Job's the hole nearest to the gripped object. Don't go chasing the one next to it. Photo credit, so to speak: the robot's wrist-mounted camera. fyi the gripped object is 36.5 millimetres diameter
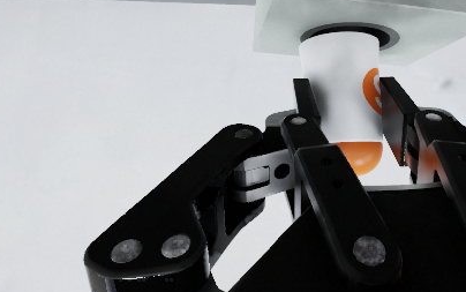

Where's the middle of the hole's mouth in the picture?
[348, 40]
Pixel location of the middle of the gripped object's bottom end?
[338, 46]
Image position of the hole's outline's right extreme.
[390, 39]
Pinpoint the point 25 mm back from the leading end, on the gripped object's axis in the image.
[342, 99]
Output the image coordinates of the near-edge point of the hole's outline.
[349, 25]
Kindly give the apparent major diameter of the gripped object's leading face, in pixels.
80
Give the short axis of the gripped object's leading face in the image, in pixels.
26
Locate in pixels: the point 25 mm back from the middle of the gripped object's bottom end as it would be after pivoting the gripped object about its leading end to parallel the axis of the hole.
[338, 99]
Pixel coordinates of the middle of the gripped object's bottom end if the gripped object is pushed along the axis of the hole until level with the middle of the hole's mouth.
[338, 38]
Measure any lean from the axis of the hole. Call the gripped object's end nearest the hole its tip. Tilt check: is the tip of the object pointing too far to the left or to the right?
left
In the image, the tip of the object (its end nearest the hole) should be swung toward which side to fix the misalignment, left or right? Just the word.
right
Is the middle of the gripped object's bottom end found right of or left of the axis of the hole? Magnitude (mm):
5.0 mm left
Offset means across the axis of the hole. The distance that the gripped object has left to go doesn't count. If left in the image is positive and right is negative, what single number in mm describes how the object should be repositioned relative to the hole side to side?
-5.0 mm
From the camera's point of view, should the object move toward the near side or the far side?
Toward the far side.
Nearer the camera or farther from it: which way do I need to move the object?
Farther from it.
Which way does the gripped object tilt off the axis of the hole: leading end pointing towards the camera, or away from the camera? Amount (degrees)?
1° away
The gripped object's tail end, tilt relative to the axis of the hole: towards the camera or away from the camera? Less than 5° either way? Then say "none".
none
